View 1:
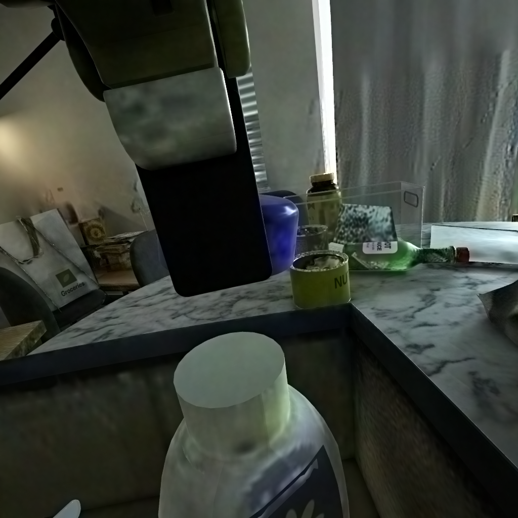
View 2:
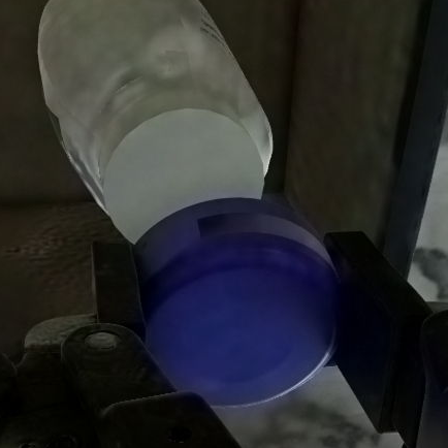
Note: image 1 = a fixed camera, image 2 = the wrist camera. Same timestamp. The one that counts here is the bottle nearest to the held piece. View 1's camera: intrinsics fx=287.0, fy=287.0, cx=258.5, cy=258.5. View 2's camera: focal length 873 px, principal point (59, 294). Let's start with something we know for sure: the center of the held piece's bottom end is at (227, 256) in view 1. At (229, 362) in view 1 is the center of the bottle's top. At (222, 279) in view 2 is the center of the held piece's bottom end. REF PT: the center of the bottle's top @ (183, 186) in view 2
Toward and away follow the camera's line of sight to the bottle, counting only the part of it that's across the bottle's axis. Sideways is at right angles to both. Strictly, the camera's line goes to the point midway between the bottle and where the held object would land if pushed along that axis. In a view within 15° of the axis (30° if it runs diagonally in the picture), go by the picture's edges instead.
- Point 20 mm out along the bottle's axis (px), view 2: (198, 222)
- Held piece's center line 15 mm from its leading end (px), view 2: (234, 332)
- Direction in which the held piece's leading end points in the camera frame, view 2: [-0.01, -0.64, 0.77]
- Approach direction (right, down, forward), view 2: [-0.02, -0.48, 0.88]
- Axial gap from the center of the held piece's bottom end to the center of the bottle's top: 34.6 mm
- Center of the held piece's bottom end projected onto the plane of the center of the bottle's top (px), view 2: (194, 209)
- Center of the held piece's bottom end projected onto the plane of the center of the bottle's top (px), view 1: (246, 354)
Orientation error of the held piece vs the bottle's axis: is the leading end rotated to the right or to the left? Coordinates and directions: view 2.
Right
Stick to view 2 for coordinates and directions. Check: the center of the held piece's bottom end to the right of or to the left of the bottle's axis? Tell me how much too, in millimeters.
Right, 0.3 mm
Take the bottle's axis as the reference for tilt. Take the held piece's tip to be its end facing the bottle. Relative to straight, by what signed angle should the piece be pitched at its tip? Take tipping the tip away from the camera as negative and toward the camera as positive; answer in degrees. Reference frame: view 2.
-10.1°
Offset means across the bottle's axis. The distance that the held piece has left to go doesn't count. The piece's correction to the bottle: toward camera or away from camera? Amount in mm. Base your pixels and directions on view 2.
Toward camera, 6.3 mm.
